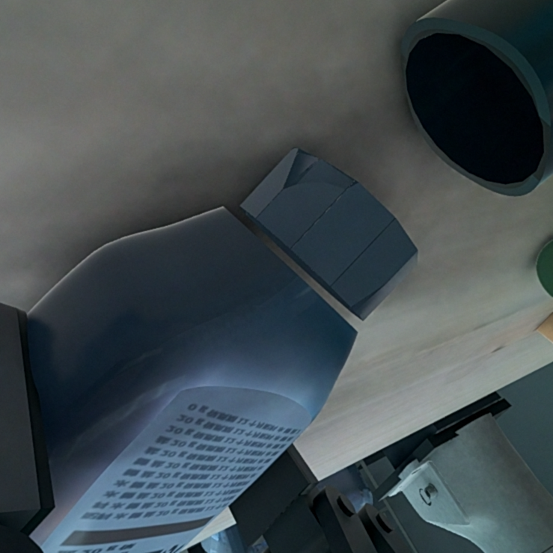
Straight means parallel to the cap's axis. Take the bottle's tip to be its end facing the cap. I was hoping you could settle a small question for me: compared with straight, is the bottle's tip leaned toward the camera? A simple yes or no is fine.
No
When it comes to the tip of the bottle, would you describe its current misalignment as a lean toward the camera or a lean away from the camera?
Away
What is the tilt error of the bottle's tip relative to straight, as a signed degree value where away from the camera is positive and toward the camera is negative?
+4°
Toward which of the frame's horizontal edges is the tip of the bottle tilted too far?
Toward the top edge
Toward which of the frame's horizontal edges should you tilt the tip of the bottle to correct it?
Toward the bottom edge
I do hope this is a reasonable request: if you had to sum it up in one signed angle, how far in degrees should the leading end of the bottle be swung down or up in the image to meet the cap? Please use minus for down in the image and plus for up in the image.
-9°
